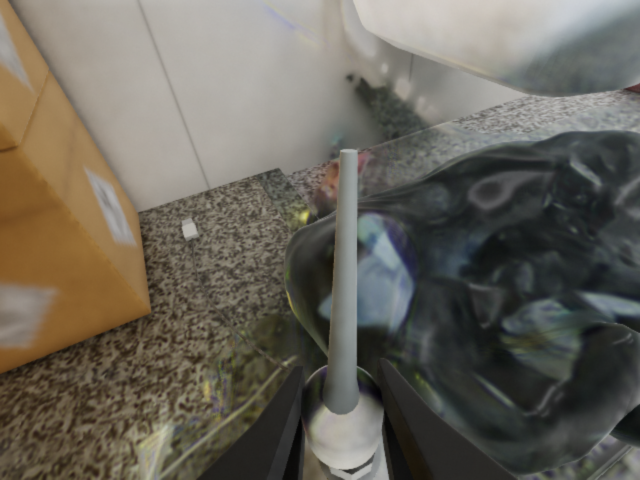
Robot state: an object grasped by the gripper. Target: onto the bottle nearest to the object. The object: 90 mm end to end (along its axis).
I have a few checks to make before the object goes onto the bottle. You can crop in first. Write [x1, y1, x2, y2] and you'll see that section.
[240, 280, 440, 480]
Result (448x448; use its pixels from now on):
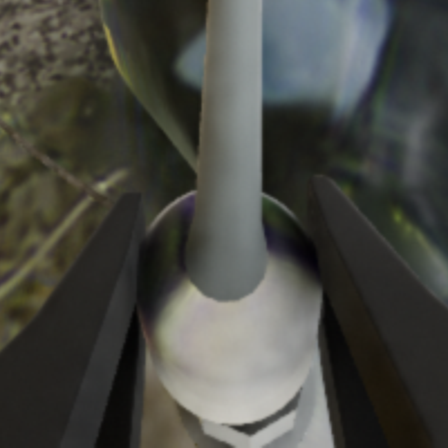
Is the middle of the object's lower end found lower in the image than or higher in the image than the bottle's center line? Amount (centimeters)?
higher, 0.25 cm
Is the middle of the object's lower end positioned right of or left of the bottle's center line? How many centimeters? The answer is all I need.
left, 0.18 cm
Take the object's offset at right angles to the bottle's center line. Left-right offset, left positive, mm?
1.8 mm
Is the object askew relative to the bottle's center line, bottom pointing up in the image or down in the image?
down
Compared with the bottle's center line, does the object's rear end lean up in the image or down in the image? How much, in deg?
up, 3 degrees
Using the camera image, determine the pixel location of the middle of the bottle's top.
[243, 357]
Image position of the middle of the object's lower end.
[230, 324]
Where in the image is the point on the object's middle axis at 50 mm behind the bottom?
[219, 147]
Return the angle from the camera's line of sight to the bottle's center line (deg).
13 degrees
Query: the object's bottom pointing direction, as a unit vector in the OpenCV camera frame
[0.07, 0.74, 0.66]
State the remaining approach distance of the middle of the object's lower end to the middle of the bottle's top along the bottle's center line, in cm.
Unclear when looking along the axis: roughly 0.30 to 1.70 cm. A look from the side would settle it.
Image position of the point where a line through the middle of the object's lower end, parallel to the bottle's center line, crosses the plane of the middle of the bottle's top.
[231, 338]
